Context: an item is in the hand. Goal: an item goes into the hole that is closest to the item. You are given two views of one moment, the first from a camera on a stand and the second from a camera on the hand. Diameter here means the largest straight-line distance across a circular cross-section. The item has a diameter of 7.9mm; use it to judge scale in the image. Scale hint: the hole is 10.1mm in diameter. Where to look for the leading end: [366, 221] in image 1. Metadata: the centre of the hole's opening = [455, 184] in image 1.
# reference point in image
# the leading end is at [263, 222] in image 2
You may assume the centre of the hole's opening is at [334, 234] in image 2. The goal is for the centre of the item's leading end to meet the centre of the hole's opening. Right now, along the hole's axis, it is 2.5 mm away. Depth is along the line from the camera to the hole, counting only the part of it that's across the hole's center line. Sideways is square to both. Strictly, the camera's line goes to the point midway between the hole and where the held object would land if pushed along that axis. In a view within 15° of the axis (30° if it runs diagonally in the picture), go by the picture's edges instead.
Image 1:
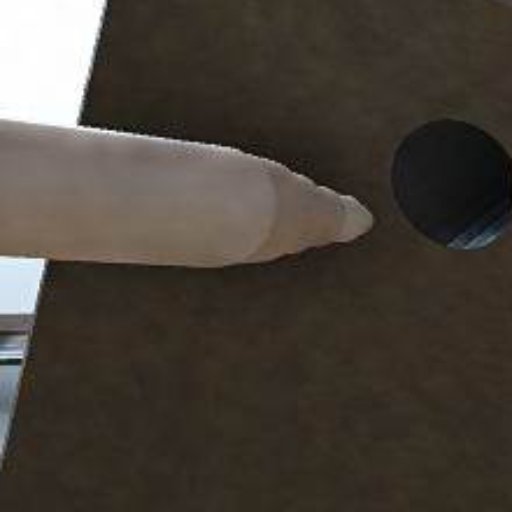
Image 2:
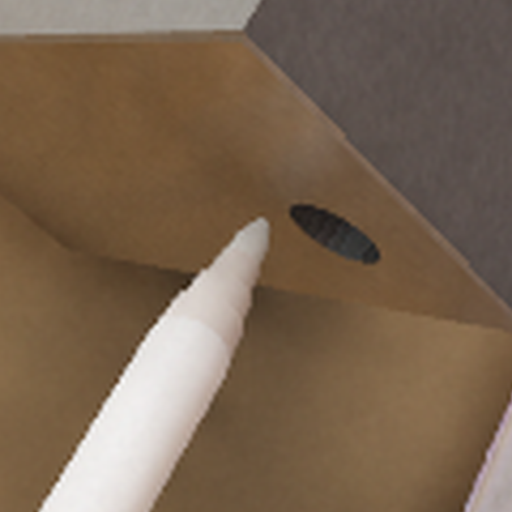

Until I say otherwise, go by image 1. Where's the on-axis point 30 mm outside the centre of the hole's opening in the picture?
[247, 336]

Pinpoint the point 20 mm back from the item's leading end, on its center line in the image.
[199, 204]

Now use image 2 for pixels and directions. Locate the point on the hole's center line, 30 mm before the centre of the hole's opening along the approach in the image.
[180, 496]

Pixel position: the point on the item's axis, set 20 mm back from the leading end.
[178, 368]

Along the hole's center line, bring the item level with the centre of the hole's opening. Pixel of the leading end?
[276, 201]

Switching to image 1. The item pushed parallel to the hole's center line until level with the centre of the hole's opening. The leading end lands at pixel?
[381, 210]

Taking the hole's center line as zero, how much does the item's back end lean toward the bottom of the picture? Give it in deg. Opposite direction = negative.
-20.7

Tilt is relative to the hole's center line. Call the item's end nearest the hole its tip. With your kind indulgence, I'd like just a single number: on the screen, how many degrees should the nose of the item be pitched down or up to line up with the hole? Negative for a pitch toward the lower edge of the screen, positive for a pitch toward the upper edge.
+20.7°

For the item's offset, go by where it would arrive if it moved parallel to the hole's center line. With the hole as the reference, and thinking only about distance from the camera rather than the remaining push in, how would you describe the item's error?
Further from the camera than the target

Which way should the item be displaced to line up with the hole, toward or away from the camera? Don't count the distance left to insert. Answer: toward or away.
toward

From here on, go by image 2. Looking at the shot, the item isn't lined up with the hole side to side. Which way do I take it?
Right
